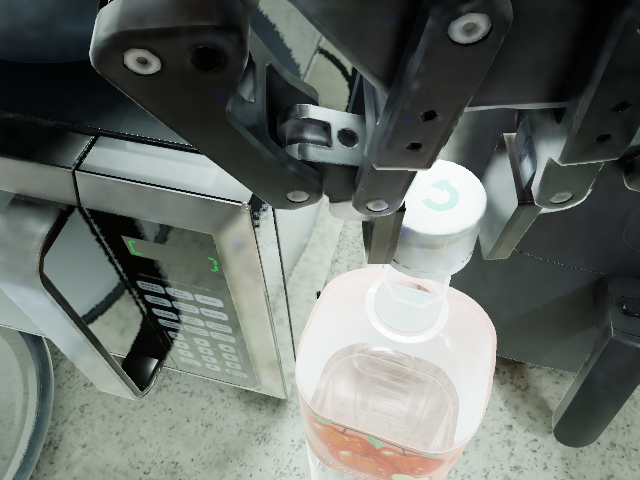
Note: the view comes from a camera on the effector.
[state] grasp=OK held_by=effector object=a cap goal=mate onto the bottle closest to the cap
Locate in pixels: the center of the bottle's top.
(416, 277)

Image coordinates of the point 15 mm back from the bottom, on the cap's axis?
(430, 211)

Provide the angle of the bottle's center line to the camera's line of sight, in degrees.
33

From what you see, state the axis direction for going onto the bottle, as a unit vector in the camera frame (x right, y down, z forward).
[0.02, 0.58, 0.81]

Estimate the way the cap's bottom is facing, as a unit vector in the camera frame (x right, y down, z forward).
[0.04, 0.58, 0.82]

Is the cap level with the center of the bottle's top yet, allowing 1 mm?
No

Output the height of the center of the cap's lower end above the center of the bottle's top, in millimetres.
25.5

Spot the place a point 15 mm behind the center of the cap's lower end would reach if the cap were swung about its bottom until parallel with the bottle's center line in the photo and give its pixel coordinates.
(431, 210)

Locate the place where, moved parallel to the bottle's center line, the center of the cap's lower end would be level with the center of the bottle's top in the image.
(414, 281)

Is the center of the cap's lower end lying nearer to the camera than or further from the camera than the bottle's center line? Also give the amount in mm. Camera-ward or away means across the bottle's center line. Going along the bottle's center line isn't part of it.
1.6 mm nearer

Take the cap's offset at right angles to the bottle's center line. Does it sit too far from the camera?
No.

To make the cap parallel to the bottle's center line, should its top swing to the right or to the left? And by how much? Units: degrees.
1° right
